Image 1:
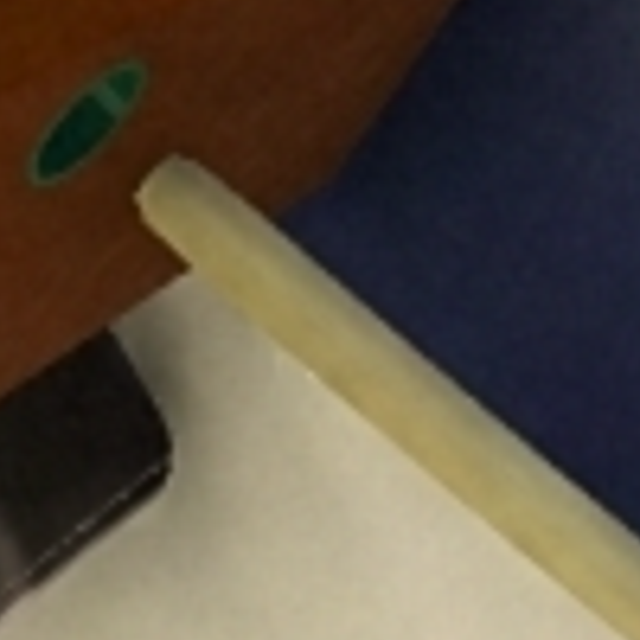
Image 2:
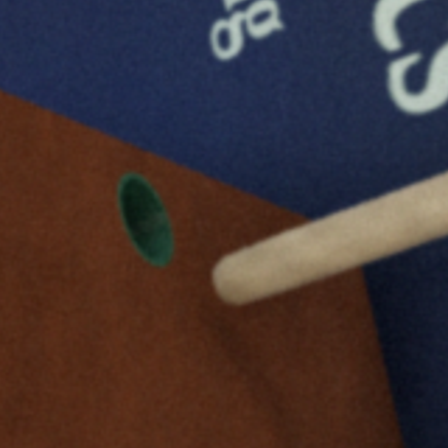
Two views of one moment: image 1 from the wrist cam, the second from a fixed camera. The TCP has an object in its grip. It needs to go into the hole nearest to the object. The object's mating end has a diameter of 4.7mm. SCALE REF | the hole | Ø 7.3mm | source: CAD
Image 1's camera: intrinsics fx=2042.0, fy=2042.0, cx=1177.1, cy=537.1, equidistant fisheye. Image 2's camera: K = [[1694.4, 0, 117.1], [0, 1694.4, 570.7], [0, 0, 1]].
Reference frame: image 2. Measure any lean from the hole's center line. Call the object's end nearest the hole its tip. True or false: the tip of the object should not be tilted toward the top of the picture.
True
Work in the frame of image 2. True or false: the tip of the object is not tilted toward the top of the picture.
False
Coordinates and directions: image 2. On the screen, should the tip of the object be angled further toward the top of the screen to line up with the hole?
No
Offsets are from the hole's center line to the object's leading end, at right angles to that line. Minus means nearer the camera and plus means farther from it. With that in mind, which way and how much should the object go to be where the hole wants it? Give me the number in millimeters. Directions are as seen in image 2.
-4.5 mm
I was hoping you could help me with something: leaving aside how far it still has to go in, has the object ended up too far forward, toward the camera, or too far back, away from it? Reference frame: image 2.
back
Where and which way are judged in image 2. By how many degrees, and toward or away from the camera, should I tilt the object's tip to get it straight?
4 degrees, away from the camera.
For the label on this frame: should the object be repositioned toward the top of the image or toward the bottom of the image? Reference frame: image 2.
Top
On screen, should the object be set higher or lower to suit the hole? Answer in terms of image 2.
higher
